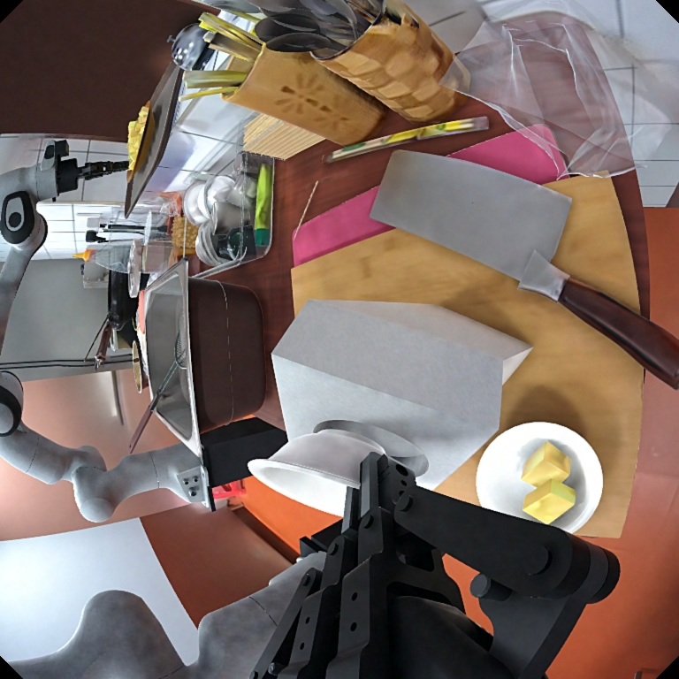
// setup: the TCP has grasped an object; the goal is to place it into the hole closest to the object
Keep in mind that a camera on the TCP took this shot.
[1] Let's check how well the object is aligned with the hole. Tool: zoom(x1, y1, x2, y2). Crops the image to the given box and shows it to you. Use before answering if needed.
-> zoom(210, 250, 500, 540)
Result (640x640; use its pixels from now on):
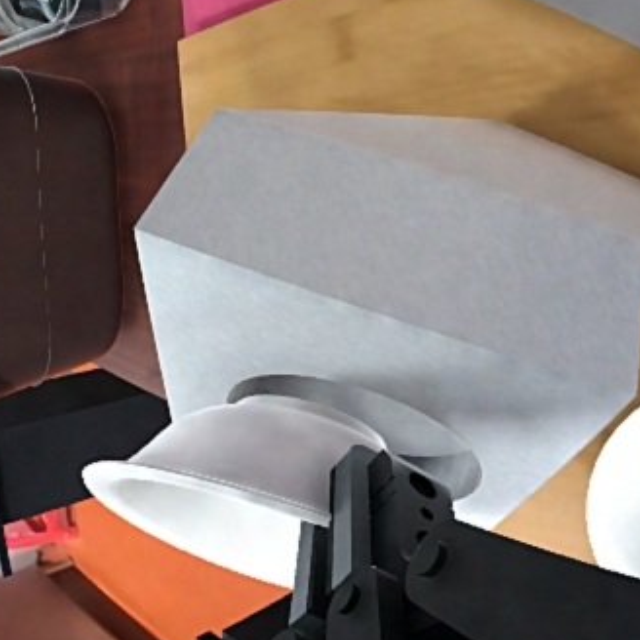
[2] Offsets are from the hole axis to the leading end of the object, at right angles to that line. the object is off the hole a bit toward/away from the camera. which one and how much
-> toward, 8.0 mm
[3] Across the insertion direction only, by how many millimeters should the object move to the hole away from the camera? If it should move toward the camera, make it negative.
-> +8.0 mm
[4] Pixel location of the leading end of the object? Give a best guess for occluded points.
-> (309, 432)
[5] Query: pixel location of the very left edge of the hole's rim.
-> (226, 401)
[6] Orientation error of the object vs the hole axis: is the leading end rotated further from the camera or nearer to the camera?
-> Nearer
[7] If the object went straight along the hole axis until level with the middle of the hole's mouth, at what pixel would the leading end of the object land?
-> (313, 422)
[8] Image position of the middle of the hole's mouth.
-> (350, 448)
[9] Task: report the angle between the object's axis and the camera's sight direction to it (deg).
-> 69.5°
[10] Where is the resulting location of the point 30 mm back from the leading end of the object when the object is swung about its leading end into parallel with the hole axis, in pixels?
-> (266, 536)
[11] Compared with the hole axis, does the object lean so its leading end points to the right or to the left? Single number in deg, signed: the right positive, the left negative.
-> -3.8
